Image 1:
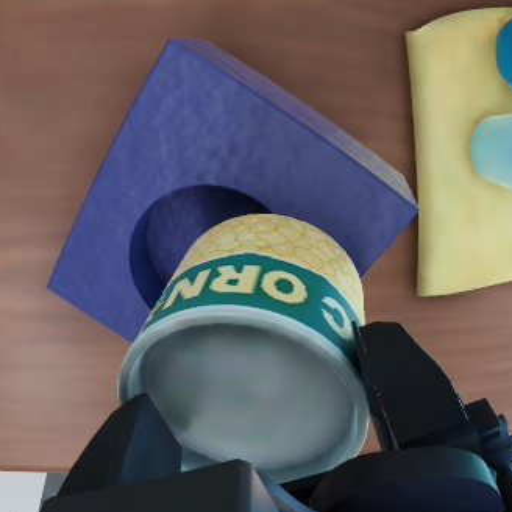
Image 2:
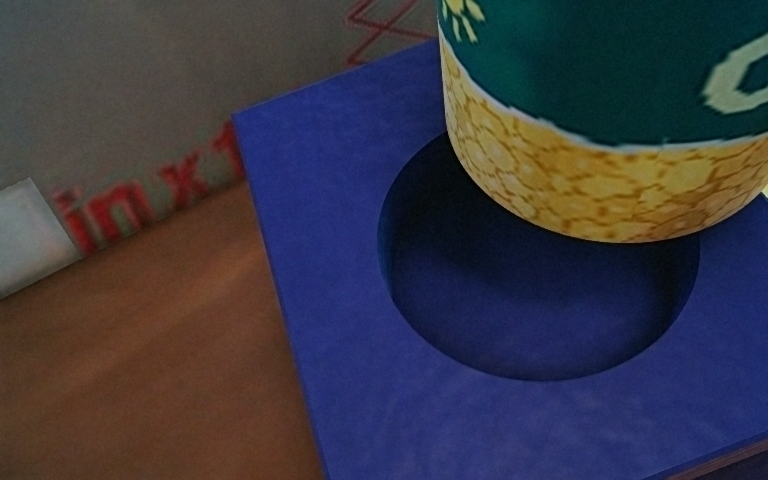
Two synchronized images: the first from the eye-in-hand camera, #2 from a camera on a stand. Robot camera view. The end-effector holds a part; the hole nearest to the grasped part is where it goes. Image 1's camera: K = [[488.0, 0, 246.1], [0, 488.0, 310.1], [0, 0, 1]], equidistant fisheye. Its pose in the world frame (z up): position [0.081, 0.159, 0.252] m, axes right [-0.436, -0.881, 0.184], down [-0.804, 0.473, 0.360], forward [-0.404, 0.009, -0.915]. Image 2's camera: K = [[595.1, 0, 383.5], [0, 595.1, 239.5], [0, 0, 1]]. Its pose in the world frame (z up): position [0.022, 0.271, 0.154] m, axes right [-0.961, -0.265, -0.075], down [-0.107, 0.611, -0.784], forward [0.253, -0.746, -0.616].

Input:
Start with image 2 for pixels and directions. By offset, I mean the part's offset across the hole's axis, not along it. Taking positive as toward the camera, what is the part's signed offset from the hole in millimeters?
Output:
-21.5 mm
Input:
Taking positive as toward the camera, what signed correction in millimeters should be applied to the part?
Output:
+21.5 mm
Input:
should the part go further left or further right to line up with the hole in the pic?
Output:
further left
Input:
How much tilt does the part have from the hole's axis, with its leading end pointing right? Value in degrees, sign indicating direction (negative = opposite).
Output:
-2
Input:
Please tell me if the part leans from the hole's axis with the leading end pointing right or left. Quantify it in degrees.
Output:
2° left
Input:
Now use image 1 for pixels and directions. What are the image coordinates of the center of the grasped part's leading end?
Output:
[268, 300]
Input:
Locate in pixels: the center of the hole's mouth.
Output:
[210, 269]
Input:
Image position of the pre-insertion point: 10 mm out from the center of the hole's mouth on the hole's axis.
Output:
[204, 281]
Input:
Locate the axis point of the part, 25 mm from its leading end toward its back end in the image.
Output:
[258, 343]
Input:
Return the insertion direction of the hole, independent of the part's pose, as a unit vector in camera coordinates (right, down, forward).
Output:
[0.17, -0.51, 0.84]
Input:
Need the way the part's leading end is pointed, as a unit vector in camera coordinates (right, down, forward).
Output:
[0.16, -0.54, 0.83]
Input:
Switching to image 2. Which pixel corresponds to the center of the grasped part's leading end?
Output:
[606, 104]
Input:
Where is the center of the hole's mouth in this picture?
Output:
[529, 228]
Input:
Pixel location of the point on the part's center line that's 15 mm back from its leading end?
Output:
[621, 48]
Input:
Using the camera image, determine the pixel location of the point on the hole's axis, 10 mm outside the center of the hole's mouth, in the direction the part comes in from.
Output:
[531, 202]
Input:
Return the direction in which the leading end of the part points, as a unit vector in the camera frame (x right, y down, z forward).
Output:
[0.15, 0.48, 0.87]
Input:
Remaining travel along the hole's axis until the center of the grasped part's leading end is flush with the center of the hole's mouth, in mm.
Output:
16.4 mm
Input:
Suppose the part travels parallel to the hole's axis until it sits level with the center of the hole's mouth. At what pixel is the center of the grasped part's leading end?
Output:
[595, 154]
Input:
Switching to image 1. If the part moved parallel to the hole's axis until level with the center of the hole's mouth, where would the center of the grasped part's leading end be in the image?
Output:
[274, 278]
